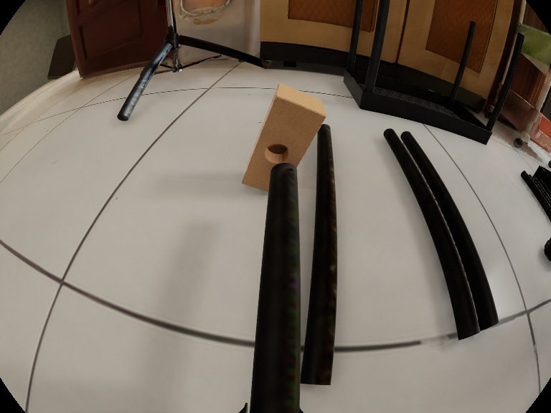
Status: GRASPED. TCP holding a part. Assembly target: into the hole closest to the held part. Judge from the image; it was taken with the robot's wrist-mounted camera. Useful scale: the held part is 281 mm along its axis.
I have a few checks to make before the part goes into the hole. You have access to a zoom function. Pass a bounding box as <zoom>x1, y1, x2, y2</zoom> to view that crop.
<zoom>220, 100, 360, 240</zoom>
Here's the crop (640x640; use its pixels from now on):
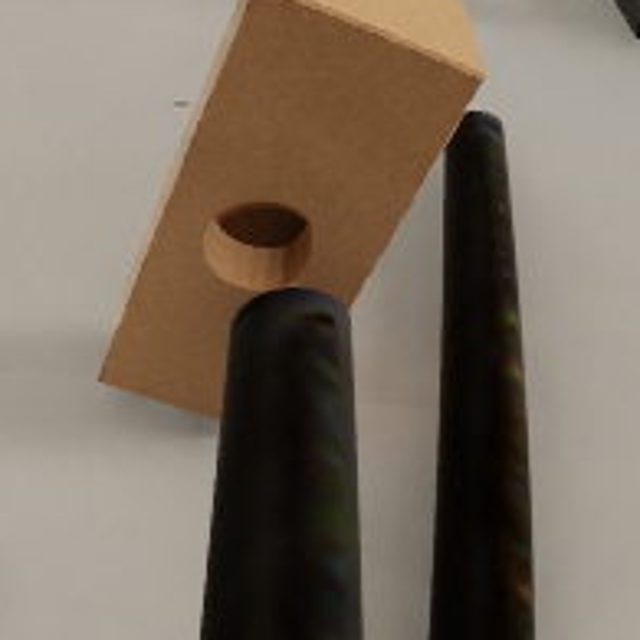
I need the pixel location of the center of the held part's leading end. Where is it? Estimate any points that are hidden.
(291, 333)
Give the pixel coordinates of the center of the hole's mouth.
(258, 245)
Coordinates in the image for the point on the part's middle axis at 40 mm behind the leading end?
(286, 534)
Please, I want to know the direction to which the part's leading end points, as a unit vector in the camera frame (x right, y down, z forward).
[0.05, -0.71, 0.70]
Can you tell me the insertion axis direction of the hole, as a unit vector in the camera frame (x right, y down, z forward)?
[0.07, -0.73, 0.68]
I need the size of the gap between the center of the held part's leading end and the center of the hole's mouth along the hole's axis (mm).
27.8 mm
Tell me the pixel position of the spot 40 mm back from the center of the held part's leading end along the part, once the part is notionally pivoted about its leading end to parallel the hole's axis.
(276, 538)
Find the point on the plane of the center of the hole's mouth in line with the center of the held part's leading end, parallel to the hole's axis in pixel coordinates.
(299, 233)
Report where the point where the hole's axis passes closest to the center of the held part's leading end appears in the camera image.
(245, 346)
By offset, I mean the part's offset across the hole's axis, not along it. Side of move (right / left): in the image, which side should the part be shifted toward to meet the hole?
Left
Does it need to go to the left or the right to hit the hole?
left
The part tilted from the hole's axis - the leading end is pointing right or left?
left
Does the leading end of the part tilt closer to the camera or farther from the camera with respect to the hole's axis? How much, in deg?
farther, 1.4°
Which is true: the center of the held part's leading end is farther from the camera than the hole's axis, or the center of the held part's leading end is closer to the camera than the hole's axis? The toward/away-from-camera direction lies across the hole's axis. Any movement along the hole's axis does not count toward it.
closer
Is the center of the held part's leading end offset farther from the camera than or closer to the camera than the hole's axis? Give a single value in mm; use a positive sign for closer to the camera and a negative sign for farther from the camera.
3.4
